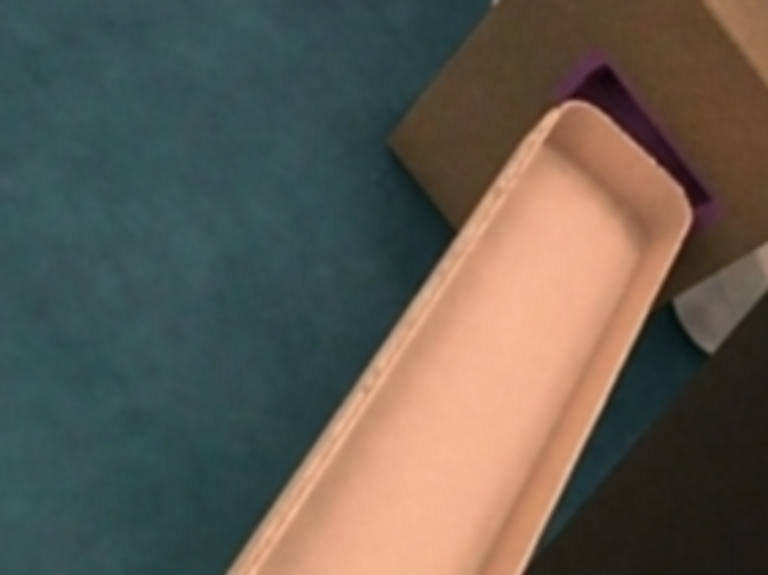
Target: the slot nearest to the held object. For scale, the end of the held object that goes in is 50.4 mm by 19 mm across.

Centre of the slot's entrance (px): (636, 150)
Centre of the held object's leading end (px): (617, 162)
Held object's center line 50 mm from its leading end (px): (555, 269)
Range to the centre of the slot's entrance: 32.1 cm
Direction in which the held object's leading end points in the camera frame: [0.48, -0.70, 0.53]
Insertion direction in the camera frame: [0.69, -0.55, 0.47]
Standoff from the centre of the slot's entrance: 11.8 mm
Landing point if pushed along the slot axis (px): (640, 145)
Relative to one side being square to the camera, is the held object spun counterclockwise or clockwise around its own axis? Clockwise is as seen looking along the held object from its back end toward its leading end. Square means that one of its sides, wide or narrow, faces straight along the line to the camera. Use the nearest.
Clockwise
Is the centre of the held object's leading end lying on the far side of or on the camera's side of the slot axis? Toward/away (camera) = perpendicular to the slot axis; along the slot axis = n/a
Camera's side
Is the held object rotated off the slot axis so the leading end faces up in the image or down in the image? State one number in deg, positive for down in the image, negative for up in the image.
-14
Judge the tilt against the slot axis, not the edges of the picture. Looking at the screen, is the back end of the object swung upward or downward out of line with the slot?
downward
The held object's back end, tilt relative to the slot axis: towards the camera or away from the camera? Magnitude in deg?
Towards, 6°
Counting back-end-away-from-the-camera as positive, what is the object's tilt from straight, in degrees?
-6 degrees
